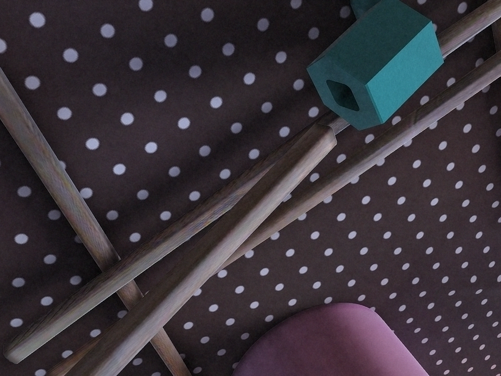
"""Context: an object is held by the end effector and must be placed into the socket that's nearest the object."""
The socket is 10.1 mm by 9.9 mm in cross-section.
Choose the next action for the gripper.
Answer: Swing the object's rear end 11° further from the camera, pivoting on its leading end. Roll it 3° anticlockwise, as seen from its rear end. Move the object 4.2 mm toward the top of the picture. Then guide it straight in.
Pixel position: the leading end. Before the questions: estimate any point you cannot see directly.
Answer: (326, 132)
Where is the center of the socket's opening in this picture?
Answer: (342, 95)
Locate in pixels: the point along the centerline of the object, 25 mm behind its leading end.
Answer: (267, 193)
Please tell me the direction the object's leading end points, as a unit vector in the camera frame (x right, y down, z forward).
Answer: [0.65, -0.65, 0.40]
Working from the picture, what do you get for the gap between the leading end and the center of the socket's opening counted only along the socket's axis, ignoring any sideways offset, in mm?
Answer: 11.1 mm
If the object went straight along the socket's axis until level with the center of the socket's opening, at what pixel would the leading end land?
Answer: (354, 106)
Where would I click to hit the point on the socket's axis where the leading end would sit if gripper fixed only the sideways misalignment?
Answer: (315, 122)
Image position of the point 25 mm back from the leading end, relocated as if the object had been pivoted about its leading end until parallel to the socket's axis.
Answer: (262, 196)
